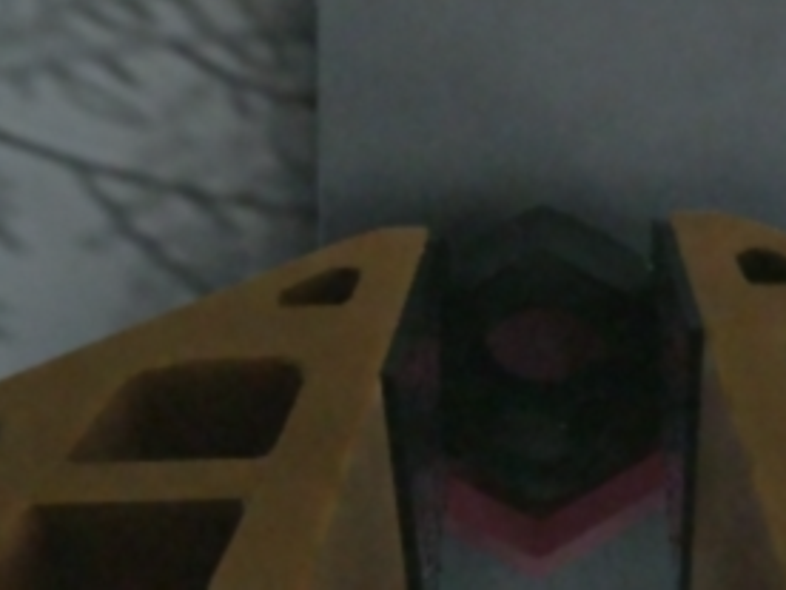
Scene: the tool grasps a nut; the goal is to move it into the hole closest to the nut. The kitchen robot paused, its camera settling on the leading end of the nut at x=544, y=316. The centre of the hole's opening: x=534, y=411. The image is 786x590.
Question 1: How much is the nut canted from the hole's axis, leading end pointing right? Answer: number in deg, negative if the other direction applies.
-1

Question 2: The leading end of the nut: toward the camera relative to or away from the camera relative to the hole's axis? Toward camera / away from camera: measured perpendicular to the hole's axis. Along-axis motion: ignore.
toward

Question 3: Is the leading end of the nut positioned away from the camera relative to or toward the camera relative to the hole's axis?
toward

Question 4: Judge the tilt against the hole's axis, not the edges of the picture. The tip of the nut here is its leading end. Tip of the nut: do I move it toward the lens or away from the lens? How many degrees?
Away from the lens, 7°

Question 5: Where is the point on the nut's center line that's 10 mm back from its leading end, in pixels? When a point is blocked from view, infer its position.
x=543, y=377

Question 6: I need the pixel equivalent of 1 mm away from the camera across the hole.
12.0

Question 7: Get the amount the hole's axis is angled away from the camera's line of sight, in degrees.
22°

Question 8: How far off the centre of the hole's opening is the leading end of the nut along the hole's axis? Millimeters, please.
1 mm

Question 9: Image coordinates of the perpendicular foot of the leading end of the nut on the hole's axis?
x=534, y=418

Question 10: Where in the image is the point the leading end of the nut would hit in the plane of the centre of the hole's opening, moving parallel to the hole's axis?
x=544, y=311

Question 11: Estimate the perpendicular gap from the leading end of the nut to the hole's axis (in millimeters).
8 mm
